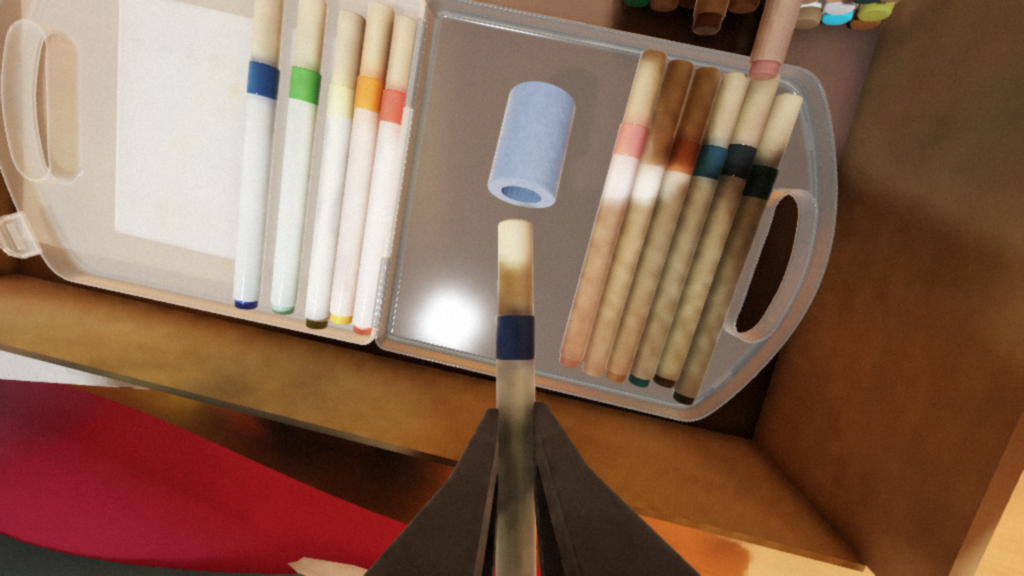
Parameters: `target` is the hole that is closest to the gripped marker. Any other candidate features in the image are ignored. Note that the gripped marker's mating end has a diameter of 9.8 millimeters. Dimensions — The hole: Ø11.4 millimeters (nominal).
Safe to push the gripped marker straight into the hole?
No. Tilt the gripped marker's tail end 13° left, pivoting on its leading end. Move the gripped marker 2.7 mm toward the camera. Then guide it straight in.
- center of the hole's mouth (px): [521, 194]
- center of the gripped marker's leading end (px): [515, 222]
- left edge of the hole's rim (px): [500, 190]
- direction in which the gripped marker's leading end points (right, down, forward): [0.00, -1.00, 0.10]
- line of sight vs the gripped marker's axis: 75°
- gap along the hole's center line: 7.3 mm
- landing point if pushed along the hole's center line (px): [521, 198]
